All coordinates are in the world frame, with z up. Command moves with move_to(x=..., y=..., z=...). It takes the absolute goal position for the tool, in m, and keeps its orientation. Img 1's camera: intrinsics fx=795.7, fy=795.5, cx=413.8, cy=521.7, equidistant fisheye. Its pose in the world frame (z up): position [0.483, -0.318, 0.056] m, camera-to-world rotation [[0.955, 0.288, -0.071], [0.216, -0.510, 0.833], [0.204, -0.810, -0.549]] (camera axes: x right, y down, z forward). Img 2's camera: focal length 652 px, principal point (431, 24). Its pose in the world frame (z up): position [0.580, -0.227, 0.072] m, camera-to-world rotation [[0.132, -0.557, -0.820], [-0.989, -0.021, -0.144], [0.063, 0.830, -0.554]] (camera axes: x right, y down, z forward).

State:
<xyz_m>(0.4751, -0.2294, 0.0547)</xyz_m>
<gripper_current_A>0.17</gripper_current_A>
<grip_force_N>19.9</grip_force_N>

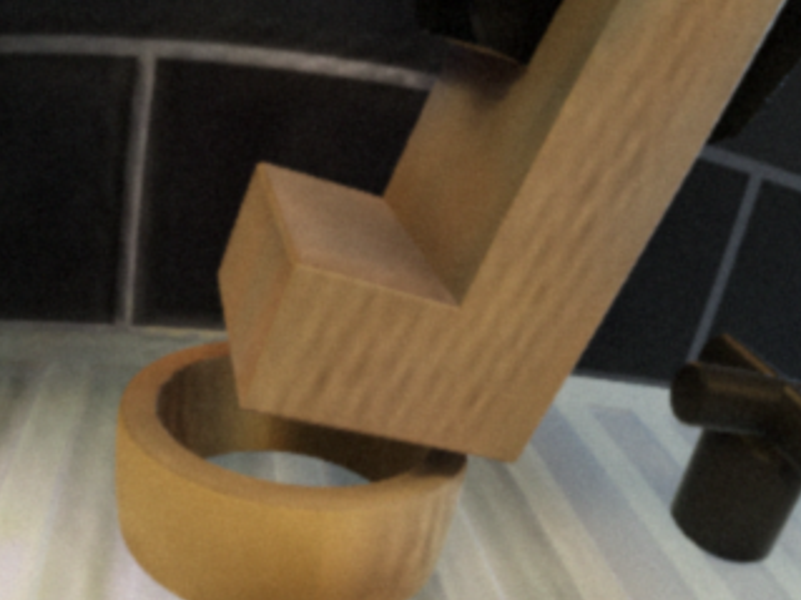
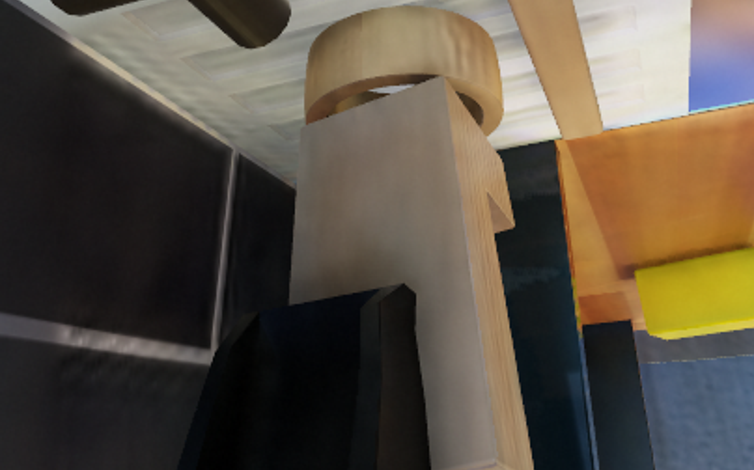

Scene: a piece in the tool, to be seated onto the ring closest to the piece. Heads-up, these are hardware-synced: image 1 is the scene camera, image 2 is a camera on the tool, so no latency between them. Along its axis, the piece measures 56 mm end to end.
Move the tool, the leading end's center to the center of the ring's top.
move_to(x=0.4694, y=-0.2301, z=0.0475)
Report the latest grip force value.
19.9 N
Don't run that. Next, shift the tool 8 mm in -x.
move_to(x=0.4671, y=-0.2294, z=0.0547)
